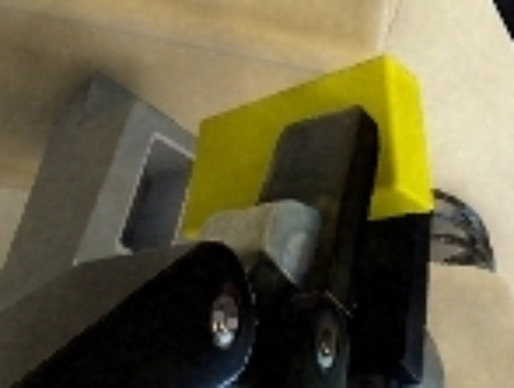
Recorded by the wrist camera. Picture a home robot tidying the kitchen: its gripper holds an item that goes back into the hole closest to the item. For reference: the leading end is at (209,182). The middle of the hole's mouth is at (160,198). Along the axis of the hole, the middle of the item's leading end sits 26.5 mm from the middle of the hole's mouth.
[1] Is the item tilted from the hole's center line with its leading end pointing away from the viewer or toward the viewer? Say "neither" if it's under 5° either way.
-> neither

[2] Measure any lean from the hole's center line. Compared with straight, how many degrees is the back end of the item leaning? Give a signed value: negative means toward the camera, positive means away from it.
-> +3°

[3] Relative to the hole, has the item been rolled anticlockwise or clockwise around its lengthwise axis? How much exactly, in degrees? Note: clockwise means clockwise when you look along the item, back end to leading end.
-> 7° anticlockwise

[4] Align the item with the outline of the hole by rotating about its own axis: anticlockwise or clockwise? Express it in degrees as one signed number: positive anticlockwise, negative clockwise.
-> -7

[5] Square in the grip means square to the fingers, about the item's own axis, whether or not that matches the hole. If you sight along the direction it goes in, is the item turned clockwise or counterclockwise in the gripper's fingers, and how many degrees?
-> Counterclockwise, 17 degrees

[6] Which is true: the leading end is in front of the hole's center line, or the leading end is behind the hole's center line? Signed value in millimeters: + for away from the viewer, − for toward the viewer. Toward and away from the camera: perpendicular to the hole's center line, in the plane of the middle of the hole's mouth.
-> -4.2

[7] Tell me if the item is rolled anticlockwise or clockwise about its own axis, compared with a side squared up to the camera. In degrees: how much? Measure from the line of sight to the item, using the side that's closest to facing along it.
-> 29° clockwise

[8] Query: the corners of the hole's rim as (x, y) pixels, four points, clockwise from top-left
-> (154,136), (194,160), (166,267), (118,243)

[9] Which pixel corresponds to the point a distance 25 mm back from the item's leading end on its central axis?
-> (284,161)

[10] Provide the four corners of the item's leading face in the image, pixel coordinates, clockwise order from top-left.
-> (198,119), (234,138), (221,251), (179,235)

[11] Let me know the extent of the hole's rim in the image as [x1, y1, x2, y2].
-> [118, 136, 194, 267]

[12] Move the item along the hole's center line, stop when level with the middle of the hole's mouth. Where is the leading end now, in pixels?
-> (148,203)
